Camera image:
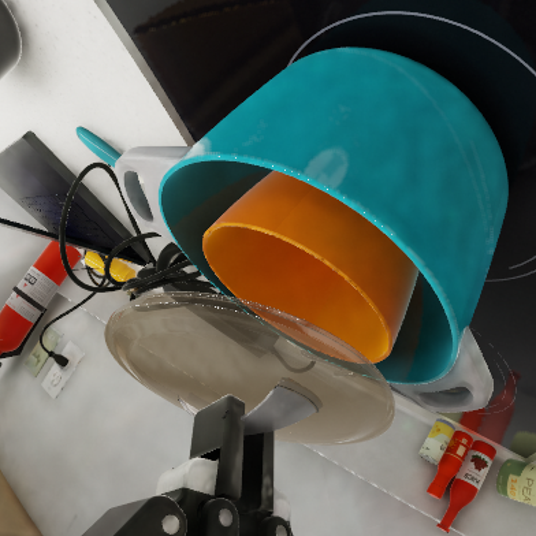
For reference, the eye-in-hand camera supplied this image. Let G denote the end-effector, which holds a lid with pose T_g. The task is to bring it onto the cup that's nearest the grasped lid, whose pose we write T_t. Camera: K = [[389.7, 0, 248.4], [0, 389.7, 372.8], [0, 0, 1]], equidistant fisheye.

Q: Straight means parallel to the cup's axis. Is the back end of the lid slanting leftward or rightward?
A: It slants rightward.
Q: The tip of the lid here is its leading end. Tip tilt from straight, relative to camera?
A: 14.9° away from the camera.
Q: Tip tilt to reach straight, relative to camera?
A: 14.9° toward the camera.
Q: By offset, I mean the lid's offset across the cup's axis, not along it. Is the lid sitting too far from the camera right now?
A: Yes
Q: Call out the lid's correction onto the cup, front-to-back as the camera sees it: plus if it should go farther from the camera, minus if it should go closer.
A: -17.9 mm
